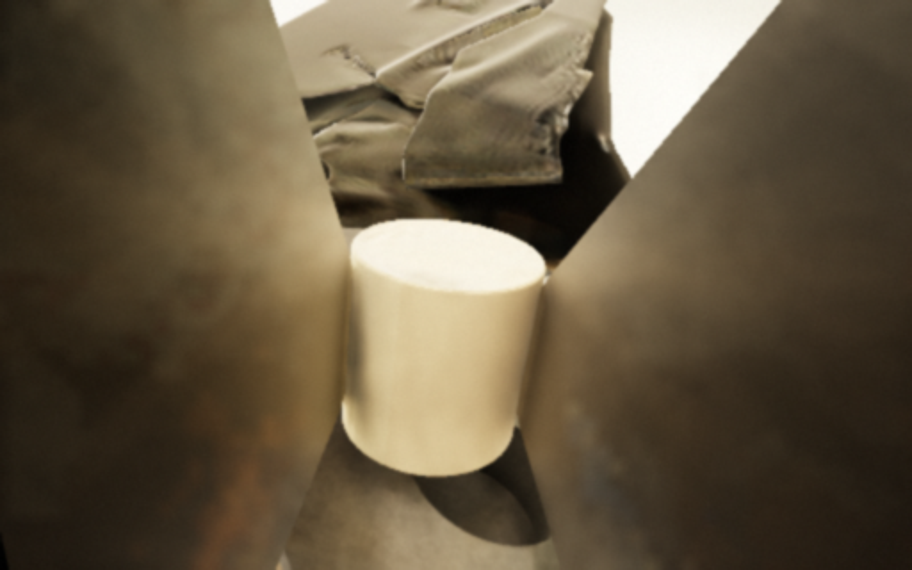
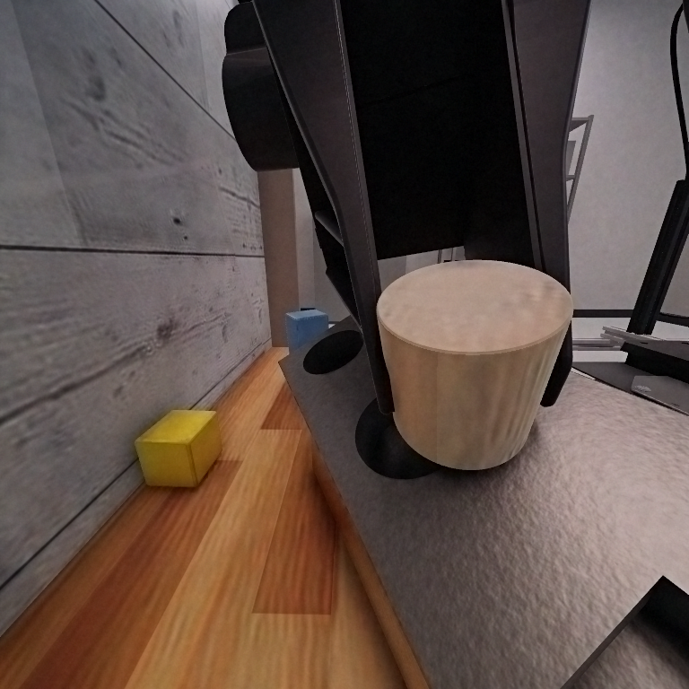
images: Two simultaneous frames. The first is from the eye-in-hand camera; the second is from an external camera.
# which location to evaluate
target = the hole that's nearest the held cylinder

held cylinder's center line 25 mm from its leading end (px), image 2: (461, 318)
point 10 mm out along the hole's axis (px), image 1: (512, 426)
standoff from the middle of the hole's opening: 5.1 mm
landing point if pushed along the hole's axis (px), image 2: (459, 424)
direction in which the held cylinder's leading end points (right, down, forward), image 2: [0.21, 0.77, 0.60]
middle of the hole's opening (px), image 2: (405, 424)
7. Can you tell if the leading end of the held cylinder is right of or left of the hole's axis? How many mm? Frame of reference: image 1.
left, 12.9 mm
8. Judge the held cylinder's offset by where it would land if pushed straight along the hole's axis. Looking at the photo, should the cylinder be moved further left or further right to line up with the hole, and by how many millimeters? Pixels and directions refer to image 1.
Further right, 12.9 mm
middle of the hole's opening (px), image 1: (490, 470)
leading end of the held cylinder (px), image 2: (455, 410)
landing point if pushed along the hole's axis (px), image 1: (418, 440)
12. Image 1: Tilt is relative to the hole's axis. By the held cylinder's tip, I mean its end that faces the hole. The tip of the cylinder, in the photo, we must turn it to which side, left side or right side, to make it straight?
left
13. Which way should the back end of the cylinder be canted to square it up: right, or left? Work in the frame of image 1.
It should be canted right.
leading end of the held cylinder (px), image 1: (428, 417)
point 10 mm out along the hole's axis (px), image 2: (393, 398)
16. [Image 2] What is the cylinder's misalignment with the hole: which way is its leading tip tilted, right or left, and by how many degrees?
Left, 12 degrees
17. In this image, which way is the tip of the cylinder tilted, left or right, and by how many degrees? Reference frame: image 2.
Left, 12 degrees
